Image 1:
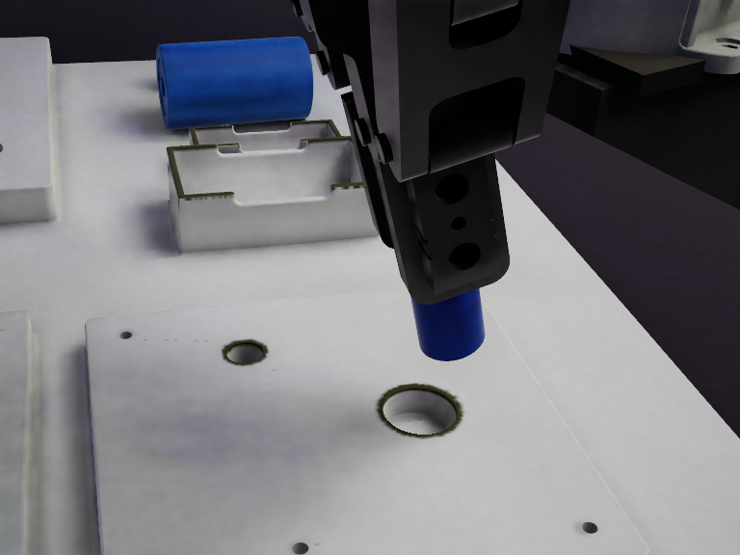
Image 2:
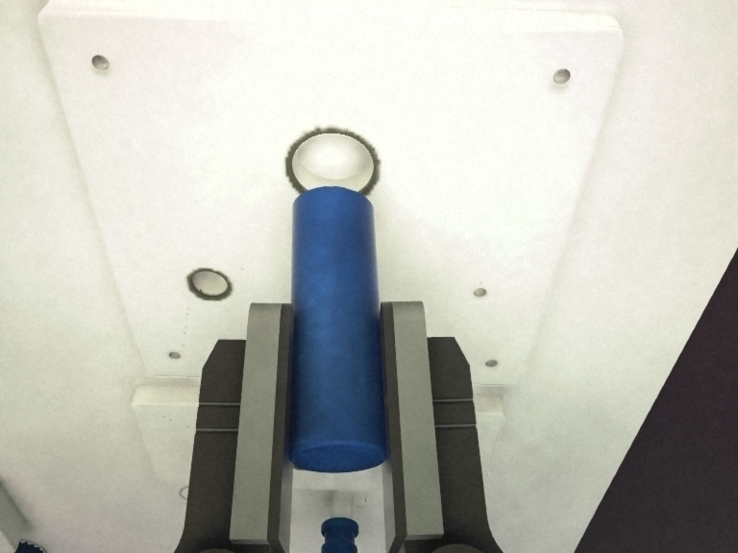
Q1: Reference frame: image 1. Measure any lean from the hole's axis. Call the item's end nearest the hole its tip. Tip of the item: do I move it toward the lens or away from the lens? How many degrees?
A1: Toward the lens, 9°

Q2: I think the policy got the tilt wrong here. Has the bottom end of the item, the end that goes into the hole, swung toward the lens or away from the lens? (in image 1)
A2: away

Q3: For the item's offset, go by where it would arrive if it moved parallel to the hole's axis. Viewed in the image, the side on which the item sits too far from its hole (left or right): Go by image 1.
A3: Right

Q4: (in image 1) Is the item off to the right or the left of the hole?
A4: It's off to the right.

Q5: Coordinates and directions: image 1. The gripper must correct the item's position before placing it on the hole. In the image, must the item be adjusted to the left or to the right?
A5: To the left

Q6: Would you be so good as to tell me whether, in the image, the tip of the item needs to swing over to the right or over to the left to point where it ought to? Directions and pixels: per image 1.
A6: It needs to swing 12° over to the left.

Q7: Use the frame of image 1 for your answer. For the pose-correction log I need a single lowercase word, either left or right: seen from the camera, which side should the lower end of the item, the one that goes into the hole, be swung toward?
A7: left

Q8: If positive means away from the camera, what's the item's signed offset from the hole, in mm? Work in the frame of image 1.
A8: +1.2 mm
